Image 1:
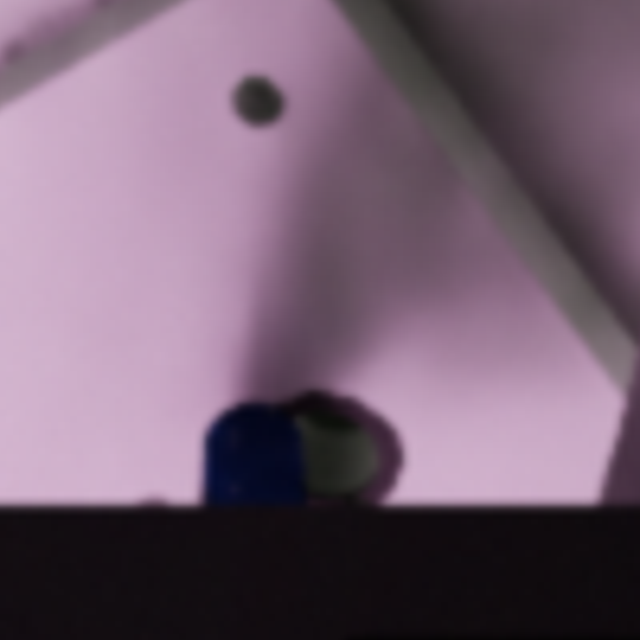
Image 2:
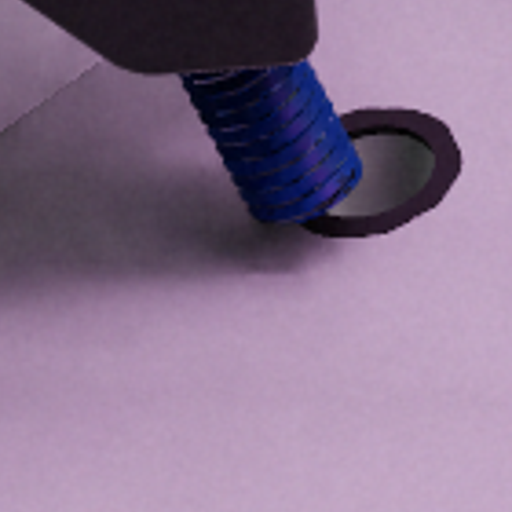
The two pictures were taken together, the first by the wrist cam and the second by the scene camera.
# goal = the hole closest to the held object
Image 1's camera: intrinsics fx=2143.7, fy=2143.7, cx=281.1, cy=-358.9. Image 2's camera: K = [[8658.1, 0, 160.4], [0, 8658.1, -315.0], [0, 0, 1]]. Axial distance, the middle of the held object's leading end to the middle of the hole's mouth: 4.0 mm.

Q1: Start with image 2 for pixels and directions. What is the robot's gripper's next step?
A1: Tilt the held object's back end 9.6 degrees right and 9.9 degrees closer to the camera, pivoting on its leading end. Shift the held object 4 mm right and 5 mm farther from the camera. Then push it straight in.
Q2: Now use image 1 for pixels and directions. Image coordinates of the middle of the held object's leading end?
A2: (253, 446)
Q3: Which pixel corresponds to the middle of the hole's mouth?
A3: (325, 456)
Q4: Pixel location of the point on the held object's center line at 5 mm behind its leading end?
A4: (253, 478)
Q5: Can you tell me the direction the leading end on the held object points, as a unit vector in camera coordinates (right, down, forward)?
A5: [-0.02, -0.12, 0.99]
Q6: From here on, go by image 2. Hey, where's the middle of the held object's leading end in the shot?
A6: (307, 190)
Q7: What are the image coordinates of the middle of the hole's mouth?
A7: (368, 171)
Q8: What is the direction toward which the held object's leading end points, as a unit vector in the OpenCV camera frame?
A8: [0.41, 0.80, 0.44]
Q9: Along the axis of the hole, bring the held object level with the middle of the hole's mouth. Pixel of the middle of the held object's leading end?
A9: (321, 236)
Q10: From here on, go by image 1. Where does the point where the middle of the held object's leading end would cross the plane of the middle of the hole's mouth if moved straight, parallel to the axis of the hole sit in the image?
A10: (260, 414)
